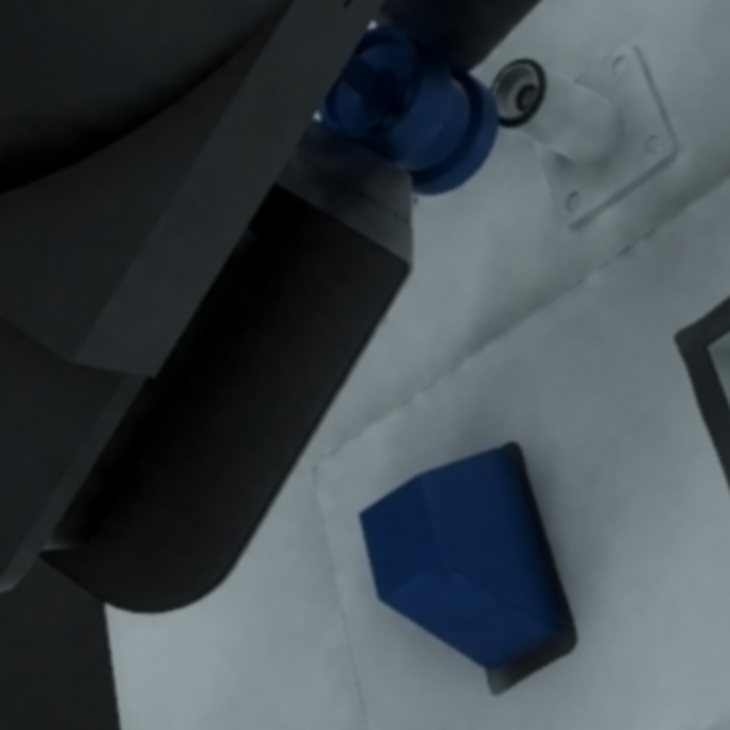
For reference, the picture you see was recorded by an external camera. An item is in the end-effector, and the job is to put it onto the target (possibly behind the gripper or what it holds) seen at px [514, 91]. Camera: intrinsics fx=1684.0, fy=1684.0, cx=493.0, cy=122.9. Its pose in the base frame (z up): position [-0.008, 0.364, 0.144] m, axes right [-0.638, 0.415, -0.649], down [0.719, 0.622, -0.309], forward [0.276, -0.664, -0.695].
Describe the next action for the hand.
Swing the item's tail end 7° down in the image and 7° away from the camera, pivoting on its leading end. Move the item 8 mm up in the image and 1 mm toward the camera. Then guide it straight on.
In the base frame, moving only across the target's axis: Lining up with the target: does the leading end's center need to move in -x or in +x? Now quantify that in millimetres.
-x, 8 mm
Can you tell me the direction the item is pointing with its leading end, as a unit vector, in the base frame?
[0.16, -0.06, -0.98]
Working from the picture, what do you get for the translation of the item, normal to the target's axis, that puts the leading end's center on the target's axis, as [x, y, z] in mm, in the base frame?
[-7.9, -1.9, 0.0]
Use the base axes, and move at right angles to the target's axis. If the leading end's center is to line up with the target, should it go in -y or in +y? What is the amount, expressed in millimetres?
-y, 2 mm
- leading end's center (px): [444, 136]
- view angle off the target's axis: 46°
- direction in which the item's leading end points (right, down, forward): [0.51, 0.38, 0.77]
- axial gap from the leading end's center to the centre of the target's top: 6 mm
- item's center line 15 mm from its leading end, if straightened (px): [350, 93]
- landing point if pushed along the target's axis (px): [477, 151]
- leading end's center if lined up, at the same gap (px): [482, 75]
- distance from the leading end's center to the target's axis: 8 mm
